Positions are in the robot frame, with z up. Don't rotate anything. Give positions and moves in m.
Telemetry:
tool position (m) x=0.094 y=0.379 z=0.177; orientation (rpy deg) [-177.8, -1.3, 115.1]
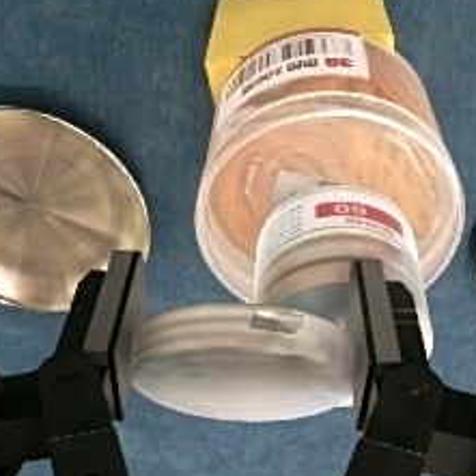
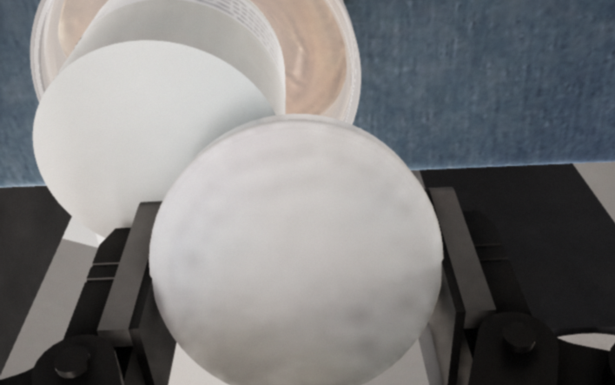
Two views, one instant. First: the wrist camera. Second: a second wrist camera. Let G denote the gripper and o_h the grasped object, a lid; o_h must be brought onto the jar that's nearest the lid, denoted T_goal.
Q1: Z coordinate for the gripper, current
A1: 0.177 m
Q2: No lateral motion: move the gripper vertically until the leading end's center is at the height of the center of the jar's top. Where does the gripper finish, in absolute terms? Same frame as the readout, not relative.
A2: x=0.094 y=0.379 z=0.163
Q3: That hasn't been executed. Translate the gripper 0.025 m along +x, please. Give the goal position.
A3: x=0.119 y=0.379 z=0.177
